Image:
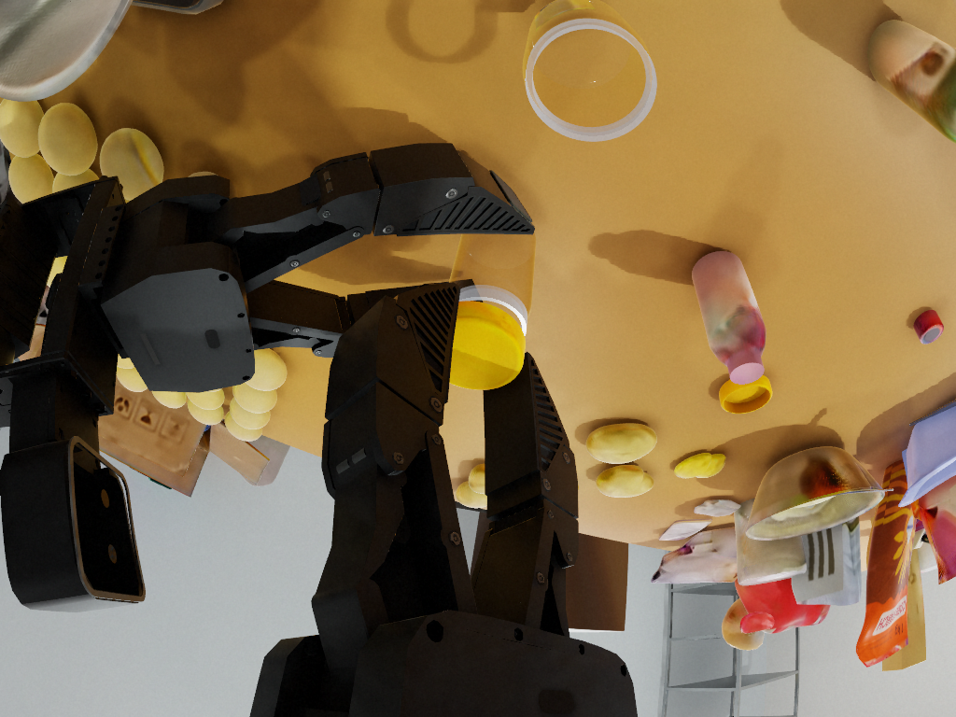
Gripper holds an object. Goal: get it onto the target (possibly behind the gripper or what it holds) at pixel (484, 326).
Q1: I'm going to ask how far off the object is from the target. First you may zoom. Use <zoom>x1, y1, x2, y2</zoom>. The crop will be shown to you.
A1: <zoom>410, 190, 610, 390</zoom>
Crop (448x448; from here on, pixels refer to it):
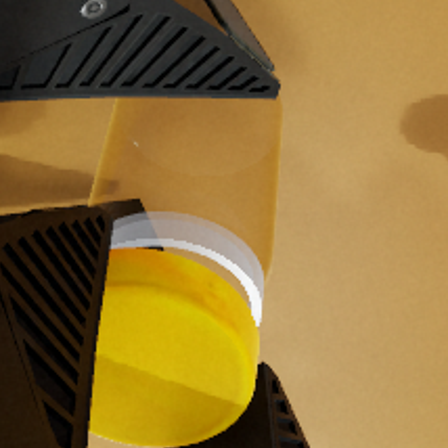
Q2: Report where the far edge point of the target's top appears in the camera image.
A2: (156, 361)
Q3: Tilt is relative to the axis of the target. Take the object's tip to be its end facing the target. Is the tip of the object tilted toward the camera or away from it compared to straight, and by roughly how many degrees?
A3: Away from the camera, 7°
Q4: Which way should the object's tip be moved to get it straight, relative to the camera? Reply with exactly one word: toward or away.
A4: toward
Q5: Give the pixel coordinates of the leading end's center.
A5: (146, 331)
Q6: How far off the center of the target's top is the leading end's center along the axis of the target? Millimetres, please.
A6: 9.1 mm
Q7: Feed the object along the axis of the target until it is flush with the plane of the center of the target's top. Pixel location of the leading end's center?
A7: (153, 296)
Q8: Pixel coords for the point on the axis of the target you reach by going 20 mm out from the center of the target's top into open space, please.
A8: (153, 385)
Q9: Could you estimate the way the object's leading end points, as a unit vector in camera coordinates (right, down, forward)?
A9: [0.16, -0.72, 0.68]
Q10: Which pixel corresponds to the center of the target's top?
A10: (167, 305)
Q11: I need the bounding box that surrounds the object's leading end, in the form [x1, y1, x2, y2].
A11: [37, 243, 260, 407]
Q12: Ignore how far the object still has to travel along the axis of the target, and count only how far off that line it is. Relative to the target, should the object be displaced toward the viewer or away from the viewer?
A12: Away from the viewer
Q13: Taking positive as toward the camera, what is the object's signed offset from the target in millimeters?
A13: +1.7 mm
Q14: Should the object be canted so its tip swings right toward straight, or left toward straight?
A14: Left
